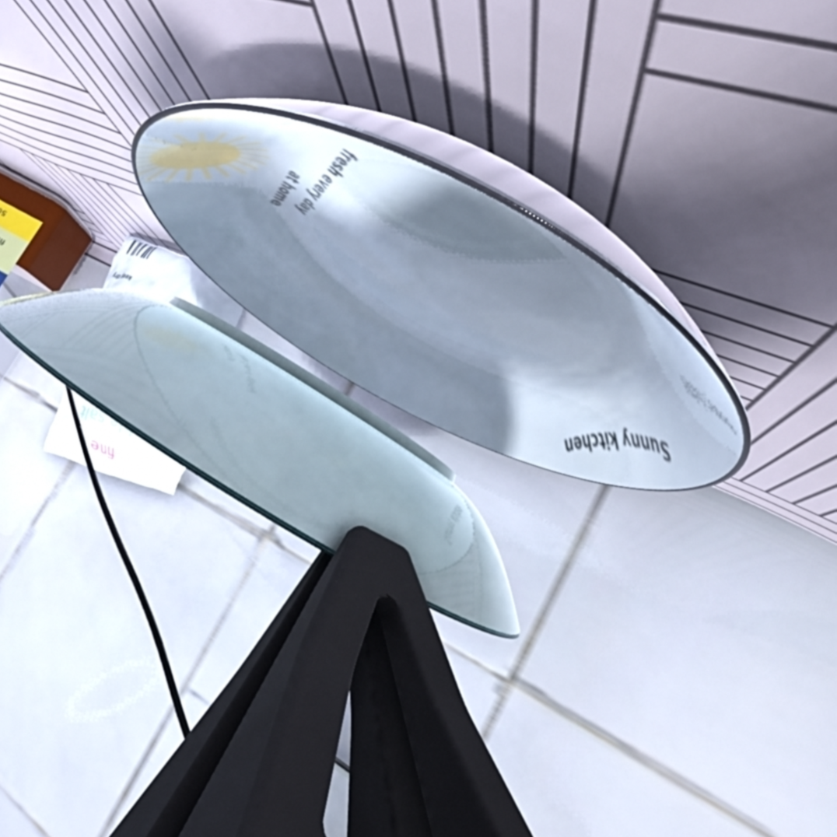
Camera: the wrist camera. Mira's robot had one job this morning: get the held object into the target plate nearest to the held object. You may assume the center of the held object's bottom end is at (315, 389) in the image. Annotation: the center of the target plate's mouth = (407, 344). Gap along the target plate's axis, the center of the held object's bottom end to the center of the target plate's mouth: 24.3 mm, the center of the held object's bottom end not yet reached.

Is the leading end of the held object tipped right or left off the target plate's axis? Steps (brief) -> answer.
Leading end at (315, 389)
30 mm back along its center line: (270, 461)
If it were straight, that would be at (273, 463)
The difference has a component of 4.3 px left
At about 2.86 px/mm, that's 4.3 / 2.86 = 1.5 mm
Its rear end leans asin(1.5 / 30) = 3° that way, so its leading end points right
=> right

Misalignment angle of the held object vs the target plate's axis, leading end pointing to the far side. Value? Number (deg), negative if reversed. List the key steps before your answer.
If it were straight, the held object would be seen about 81° from end-on
It's seen about 87° from end-on
Its rear end leans 87 - 81 = 6° to the far side, so its leading end points to the near side
=> -6

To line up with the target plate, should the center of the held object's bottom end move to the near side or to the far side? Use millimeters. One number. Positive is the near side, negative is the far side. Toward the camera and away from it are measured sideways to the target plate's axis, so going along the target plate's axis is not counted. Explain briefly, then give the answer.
Leading end at (315, 389), target plate at (407, 344)
Gap along the axis ≈ 24.3 mm
Pushed straight in, it lands at (348, 331)
Its miss has a component of 18.1 px to the far side
Scale that way ≈ 0.83 px/mm
Offset = 18.1 / 0.83 = 21.8 mm
=> 21.8

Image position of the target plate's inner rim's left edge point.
(146, 196)
